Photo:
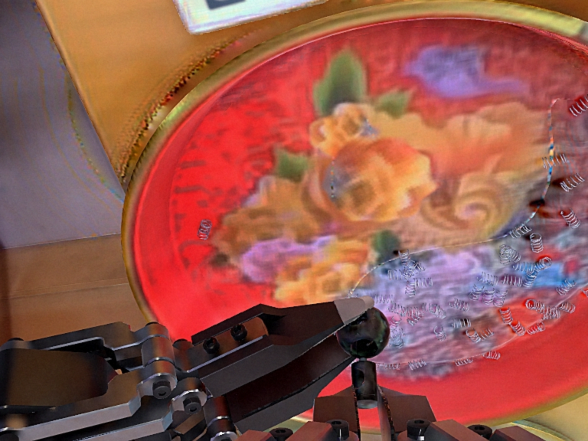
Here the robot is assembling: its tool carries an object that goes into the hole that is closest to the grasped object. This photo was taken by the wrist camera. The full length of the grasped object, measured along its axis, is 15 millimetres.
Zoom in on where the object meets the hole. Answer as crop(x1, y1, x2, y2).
crop(300, 320, 400, 420)
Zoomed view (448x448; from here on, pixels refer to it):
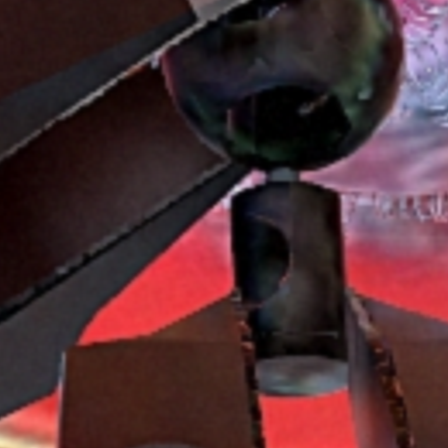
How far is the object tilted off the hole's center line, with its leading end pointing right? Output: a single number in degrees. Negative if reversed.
0
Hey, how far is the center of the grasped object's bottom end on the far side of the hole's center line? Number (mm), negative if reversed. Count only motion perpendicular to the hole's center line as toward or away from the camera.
+3
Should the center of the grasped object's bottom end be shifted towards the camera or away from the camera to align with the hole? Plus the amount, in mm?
Towards, 3 mm
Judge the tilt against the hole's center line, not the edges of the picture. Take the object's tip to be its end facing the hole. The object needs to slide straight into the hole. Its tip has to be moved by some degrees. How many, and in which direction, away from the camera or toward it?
15 degrees, away from the camera.
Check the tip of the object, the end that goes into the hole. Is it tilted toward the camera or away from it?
Toward the camera
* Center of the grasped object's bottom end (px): [283, 174]
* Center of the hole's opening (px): [288, 124]
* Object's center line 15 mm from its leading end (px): [294, 372]
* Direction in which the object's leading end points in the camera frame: [0.00, -0.84, 0.55]
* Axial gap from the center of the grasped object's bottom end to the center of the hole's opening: 2 mm
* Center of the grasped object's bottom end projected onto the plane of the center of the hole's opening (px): [282, 153]
